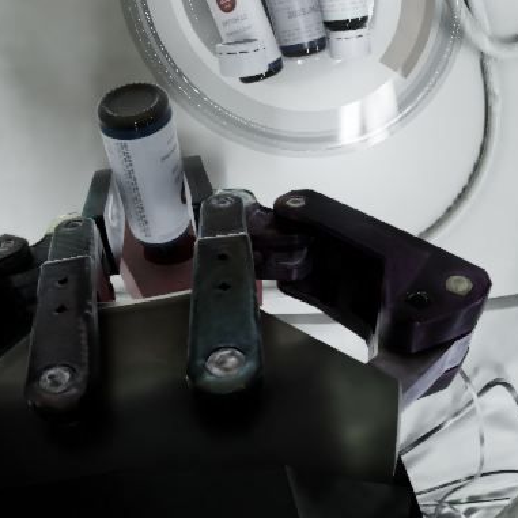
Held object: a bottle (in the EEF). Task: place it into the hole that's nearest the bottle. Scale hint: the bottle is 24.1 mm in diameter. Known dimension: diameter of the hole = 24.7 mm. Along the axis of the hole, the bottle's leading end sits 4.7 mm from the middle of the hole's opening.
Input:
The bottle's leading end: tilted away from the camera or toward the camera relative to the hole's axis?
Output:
away
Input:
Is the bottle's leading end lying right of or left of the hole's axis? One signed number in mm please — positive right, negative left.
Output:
-3
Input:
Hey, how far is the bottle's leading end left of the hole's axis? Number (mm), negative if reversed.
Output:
3
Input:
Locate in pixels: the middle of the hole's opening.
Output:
[172, 248]
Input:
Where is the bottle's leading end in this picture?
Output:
[164, 240]
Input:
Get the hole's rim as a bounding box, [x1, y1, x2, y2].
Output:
[143, 233, 200, 265]
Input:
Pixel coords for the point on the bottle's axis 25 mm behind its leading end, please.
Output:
[155, 199]
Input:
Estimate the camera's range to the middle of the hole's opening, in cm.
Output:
18.4 cm
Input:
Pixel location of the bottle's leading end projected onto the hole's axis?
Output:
[170, 239]
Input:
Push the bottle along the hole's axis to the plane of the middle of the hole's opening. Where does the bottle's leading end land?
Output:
[166, 250]
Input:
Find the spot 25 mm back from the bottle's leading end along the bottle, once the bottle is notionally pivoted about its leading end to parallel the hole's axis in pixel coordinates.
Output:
[154, 187]
